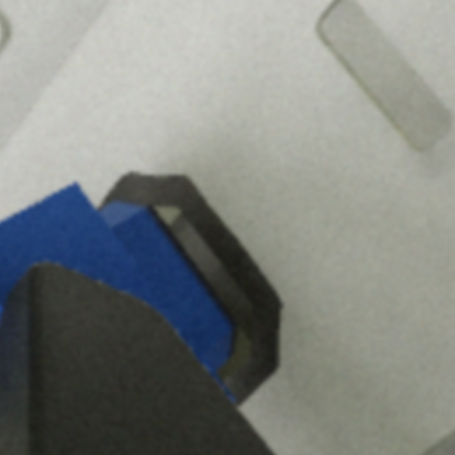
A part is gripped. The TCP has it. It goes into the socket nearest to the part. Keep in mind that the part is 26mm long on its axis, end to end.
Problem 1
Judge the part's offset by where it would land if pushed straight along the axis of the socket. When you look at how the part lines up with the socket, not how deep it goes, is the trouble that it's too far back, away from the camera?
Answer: No
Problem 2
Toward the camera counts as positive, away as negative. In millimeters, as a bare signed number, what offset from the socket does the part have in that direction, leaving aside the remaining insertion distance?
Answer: 3.4
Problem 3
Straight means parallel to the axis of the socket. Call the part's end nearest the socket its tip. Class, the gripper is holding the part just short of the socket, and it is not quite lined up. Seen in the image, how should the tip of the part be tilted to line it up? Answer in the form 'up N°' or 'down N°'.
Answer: down 10°
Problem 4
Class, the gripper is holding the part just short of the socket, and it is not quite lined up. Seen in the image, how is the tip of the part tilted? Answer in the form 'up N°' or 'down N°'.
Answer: up 10°
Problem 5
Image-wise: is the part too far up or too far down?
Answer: Too far up
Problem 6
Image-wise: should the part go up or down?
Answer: Down
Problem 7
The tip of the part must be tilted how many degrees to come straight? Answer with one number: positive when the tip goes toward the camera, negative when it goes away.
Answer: +4°
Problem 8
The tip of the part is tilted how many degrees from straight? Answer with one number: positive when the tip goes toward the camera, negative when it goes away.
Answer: -4°
